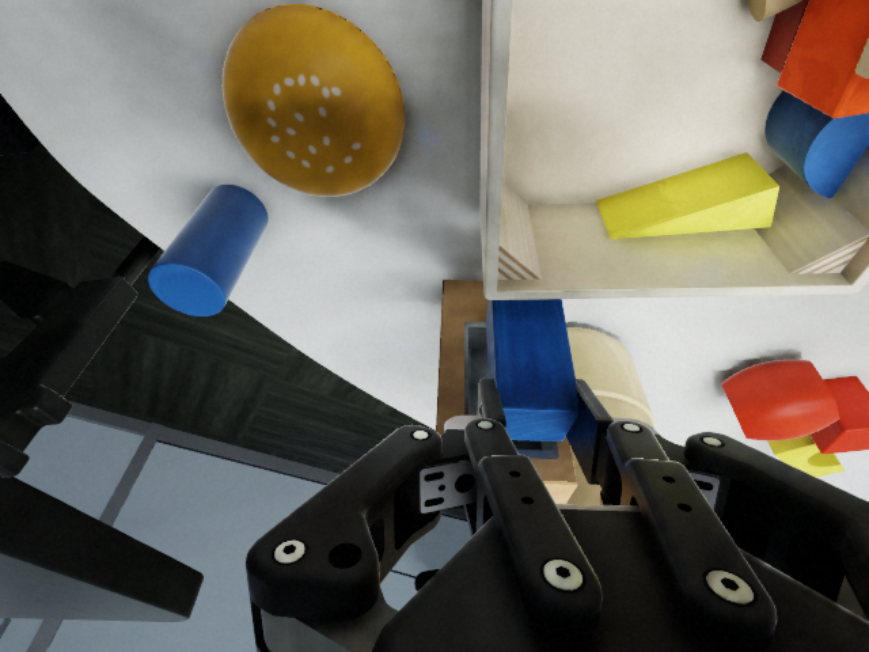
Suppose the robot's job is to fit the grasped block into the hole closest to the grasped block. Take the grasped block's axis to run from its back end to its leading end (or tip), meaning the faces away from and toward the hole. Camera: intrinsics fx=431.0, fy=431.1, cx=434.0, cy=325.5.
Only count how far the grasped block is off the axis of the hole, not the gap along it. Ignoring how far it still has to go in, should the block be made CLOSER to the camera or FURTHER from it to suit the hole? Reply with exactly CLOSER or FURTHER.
CLOSER
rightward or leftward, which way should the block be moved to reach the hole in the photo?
leftward
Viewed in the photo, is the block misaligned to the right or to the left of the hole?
Right
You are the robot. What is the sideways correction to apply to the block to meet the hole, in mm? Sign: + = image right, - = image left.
-5.7 mm
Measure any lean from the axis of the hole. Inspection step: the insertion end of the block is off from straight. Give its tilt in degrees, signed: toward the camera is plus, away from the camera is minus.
-7°
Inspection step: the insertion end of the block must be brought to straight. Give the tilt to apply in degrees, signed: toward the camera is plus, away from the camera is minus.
7°
